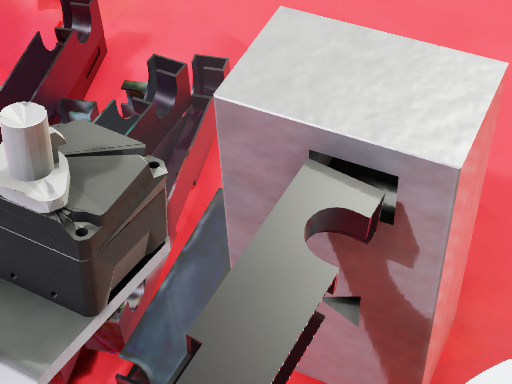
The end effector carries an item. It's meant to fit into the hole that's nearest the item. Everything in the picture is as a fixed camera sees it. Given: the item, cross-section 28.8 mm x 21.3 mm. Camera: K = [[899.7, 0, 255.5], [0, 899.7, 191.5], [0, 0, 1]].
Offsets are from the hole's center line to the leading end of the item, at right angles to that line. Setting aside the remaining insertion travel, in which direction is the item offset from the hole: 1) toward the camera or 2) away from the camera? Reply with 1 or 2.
1

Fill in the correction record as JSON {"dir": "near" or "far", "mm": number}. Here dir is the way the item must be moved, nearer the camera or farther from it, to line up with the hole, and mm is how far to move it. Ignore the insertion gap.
{"dir": "far", "mm": 1.0}

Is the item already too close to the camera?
Yes

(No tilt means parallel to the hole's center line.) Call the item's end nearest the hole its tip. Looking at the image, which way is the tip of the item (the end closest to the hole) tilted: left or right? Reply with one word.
right

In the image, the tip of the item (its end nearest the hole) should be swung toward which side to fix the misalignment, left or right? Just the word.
left

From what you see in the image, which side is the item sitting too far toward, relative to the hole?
The left

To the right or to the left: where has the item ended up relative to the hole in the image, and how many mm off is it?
To the left, 1.6 mm

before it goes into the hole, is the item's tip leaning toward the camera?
yes

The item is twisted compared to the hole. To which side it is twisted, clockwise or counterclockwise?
Clockwise

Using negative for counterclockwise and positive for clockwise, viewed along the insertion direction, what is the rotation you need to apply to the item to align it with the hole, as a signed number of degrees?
-6°
